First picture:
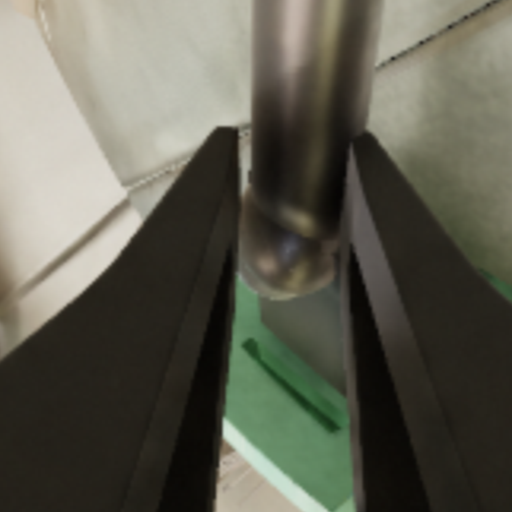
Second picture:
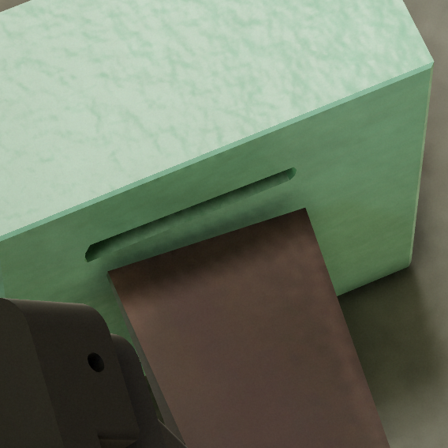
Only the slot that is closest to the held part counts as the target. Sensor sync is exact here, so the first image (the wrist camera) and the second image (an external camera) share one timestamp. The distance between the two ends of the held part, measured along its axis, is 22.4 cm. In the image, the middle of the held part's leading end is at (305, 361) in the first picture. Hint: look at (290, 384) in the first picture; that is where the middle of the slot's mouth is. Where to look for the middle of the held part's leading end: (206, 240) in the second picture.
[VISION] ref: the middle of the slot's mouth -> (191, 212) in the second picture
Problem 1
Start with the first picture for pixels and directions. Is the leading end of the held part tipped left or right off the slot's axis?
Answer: left
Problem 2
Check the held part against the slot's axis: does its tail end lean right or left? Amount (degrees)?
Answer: 5 degrees right
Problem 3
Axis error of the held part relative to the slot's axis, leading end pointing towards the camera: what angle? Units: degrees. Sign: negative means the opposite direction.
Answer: -1
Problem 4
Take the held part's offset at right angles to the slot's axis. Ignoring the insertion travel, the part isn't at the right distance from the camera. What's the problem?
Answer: It's too far from the camera.
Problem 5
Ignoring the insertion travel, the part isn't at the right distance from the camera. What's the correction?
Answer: Bring it closer to the camera.
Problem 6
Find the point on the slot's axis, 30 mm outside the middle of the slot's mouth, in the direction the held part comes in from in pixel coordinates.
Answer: (278, 324)
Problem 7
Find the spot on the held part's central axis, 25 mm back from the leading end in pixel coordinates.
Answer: (310, 309)
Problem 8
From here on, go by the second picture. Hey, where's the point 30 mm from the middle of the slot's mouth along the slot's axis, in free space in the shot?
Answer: (276, 390)
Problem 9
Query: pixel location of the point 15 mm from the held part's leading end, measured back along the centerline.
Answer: (240, 333)
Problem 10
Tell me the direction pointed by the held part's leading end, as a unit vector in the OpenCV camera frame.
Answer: [-0.35, -0.87, 0.34]
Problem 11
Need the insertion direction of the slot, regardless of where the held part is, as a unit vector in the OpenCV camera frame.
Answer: [-0.42, -0.83, 0.38]
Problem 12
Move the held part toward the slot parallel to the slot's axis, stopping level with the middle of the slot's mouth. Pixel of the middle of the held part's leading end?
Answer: (199, 226)
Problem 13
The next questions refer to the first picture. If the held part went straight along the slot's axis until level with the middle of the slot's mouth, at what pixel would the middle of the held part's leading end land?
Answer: (306, 365)
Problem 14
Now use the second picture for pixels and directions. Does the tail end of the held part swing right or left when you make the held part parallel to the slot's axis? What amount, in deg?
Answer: 5 degrees right
